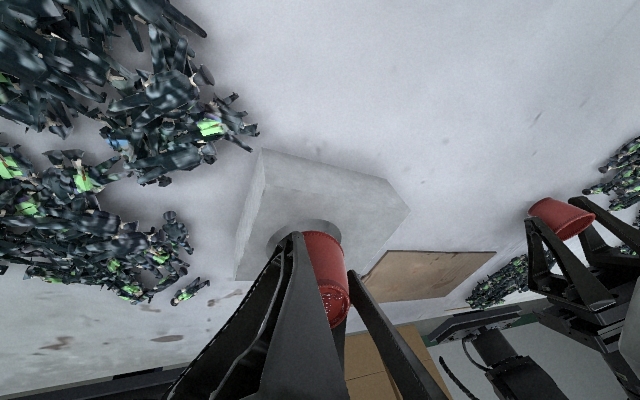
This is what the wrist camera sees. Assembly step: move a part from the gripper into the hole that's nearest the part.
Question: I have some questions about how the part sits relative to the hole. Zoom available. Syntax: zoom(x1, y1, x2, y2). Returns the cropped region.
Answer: zoom(210, 150, 380, 320)
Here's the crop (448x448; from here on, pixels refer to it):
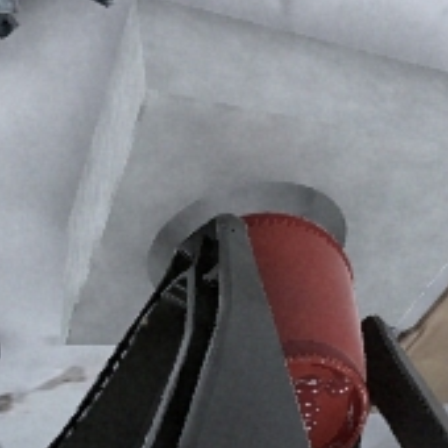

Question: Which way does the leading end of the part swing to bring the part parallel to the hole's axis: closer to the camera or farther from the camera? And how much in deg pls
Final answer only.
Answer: Closer, 20°

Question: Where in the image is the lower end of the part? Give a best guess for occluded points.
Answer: [258, 298]

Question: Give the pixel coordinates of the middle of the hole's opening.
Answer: [250, 254]

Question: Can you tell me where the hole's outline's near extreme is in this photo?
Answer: [233, 186]

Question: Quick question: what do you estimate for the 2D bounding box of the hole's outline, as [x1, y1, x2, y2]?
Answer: [146, 181, 346, 314]

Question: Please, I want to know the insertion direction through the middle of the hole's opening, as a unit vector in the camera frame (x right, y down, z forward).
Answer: [-0.24, -0.64, 0.73]

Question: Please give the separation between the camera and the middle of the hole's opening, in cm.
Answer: 13.1 cm

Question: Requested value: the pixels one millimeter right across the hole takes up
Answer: 4.8

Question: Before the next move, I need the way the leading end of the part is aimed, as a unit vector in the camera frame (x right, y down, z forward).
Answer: [-0.21, -0.34, 0.92]

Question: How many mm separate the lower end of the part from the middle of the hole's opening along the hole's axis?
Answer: 10.5 mm

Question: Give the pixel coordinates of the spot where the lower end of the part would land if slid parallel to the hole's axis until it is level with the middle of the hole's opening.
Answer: [248, 256]
